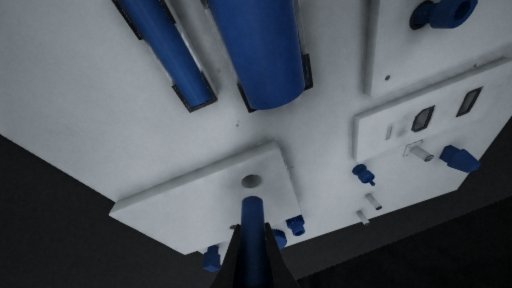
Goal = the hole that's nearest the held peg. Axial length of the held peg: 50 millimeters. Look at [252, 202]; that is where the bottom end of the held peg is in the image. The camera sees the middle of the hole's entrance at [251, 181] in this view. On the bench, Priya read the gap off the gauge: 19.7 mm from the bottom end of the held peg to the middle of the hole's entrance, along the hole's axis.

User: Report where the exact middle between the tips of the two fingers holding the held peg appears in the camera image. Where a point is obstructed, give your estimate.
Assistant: [254, 230]
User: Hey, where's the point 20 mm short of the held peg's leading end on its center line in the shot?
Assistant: [253, 229]
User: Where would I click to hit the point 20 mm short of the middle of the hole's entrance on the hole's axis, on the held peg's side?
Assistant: [255, 202]
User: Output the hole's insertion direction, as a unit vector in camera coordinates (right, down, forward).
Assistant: [-0.16, -0.58, 0.80]
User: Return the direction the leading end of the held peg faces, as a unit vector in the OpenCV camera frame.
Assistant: [-0.04, -0.57, 0.82]
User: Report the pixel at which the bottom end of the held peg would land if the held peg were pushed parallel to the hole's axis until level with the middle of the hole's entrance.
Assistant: [249, 181]
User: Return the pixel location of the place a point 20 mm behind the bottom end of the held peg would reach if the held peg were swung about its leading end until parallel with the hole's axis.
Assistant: [256, 229]
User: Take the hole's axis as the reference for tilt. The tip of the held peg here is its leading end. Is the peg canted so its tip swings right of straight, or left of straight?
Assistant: Right
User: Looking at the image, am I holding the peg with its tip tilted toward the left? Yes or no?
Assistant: No
